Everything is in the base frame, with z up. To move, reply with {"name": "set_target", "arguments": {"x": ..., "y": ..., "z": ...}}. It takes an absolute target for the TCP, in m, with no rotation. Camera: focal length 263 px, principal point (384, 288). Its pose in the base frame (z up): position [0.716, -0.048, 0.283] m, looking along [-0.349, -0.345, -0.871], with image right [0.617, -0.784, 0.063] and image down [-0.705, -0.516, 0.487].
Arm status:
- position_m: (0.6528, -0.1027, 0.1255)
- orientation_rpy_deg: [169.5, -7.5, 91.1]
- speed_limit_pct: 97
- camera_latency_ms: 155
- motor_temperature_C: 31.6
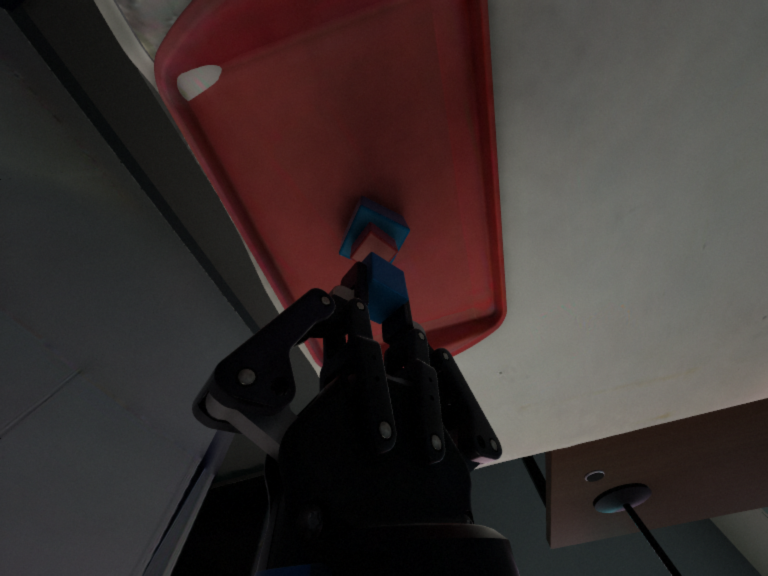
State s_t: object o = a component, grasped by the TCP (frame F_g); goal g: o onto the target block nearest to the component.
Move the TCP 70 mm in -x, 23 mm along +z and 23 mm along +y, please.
{"name": "set_target", "arguments": {"x": 0.5828, "y": -0.0797, "z": 0.1485}}

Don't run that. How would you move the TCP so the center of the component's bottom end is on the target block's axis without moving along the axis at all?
{"name": "set_target", "arguments": {"x": 0.6534, "y": -0.1027, "z": 0.1255}}
